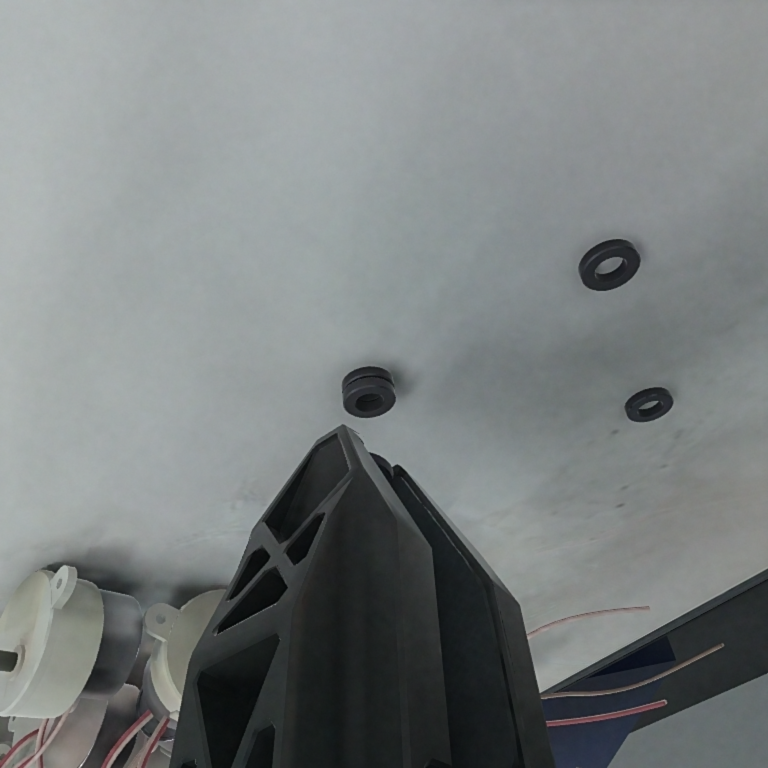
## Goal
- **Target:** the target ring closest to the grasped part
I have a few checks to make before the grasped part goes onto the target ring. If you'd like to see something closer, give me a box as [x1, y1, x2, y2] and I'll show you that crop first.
[280, 340, 460, 520]
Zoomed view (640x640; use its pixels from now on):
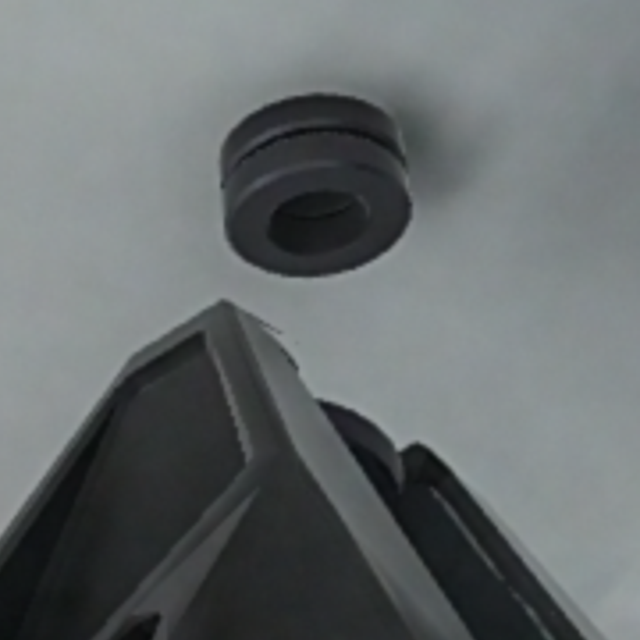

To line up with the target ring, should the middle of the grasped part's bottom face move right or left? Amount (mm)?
Right, 3 mm

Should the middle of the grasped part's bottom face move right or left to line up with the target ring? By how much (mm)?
Right, 3 mm

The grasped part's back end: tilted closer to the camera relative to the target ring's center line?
Yes

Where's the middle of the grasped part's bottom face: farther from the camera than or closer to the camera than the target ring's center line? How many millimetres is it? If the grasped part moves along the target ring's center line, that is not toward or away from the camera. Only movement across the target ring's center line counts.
Closer, 3 mm

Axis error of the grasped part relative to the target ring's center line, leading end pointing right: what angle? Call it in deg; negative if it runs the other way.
+10.6

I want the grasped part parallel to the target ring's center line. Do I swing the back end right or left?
Right
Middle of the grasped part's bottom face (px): (298, 462)
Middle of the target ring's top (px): (318, 224)
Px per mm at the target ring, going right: 20.1
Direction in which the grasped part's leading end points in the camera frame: [0.06, -0.68, 0.73]
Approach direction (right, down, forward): [-0.13, -0.77, 0.63]
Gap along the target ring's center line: 16 mm
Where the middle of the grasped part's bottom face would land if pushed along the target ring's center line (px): (262, 192)
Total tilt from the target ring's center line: 13.6°
